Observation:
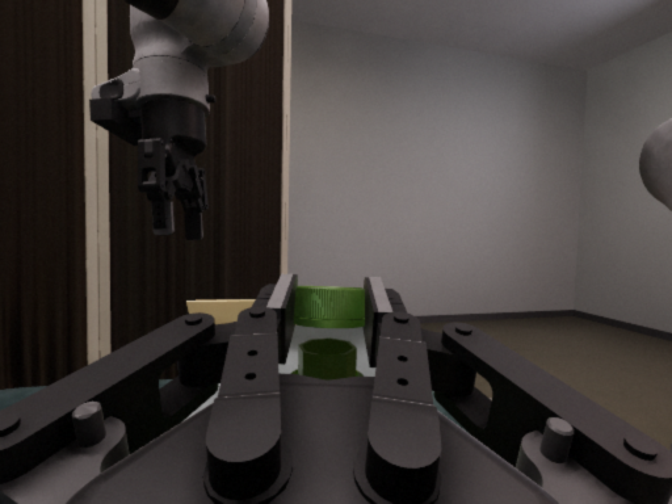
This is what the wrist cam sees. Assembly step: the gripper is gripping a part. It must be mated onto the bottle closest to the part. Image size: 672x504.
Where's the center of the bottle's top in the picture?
[327, 346]
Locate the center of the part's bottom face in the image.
[329, 324]
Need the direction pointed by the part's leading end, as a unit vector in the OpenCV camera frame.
[-0.03, 1.00, -0.09]
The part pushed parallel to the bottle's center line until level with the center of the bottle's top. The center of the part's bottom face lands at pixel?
[328, 346]
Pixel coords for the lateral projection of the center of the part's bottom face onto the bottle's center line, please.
[327, 324]
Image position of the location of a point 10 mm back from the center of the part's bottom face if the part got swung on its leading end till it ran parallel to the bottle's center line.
[329, 300]
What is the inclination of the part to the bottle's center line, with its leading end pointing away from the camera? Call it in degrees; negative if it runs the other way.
-8
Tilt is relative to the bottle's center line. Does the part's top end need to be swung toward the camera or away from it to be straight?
The top end needs to be swung toward the camera.
